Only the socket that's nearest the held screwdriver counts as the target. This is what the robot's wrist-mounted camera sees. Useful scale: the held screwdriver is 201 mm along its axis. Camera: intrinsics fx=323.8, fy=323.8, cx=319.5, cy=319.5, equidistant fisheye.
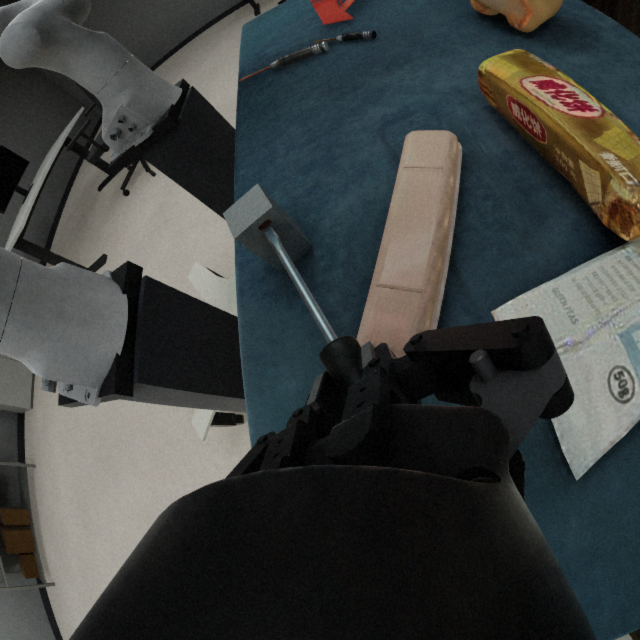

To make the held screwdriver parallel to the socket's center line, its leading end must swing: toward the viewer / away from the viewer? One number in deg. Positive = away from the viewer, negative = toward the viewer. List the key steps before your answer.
Leading end at (267, 229)
50 mm back along its center line: (296, 277)
If it were straight, that would be at (295, 278)
The difference has a component of 0.5 px toward the viewer
At about 0.96 px/mm, that's 0.5 / 0.96 = 0.5 mm
Its tail end leans asin(0.5 / 50) = 1° that way, so its leading end points away from the viewer
Answer: -1
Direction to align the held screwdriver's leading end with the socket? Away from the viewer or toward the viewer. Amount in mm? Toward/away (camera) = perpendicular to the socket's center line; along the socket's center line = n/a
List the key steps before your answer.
Leading end at (267, 229), socket at (265, 224)
Gap along the axis ≈ 2.8 mm
Pushed straight in, it lands at (266, 226)
Its miss has a component of 2.5 px away from the viewer
Scale that way ≈ 1.01 px/mm
Offset = 2.5 / 1.01 = 2.5 mm
Answer: Toward, 2.5 mm
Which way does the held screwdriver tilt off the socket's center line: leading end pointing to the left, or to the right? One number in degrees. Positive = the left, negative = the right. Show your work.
Leading end at (267, 229)
50 mm back along its center line: (296, 277)
If it were straight, that would be at (295, 278)
The difference has a component of 1.2 px to the right
At about 1.63 px/mm, that's 1.2 / 1.63 = 0.7 mm
Its tail end leans asin(0.7 / 50) = 1° that way, so its leading end points to the left
Answer: 1
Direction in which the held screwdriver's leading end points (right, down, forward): [-0.45, -0.76, 0.47]
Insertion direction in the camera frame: [-0.44, -0.77, 0.46]
